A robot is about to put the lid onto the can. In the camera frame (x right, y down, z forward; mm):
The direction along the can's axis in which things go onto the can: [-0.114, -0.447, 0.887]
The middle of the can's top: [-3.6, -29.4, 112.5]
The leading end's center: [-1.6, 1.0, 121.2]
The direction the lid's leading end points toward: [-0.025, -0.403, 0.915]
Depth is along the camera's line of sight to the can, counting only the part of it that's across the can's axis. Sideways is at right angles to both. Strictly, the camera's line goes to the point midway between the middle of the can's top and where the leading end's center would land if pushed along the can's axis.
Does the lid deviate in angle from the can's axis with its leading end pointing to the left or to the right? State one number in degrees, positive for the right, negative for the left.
+4

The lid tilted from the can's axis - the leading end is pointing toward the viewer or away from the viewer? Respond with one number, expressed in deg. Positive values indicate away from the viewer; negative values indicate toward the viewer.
+4

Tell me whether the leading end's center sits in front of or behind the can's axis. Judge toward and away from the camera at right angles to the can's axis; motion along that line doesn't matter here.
behind
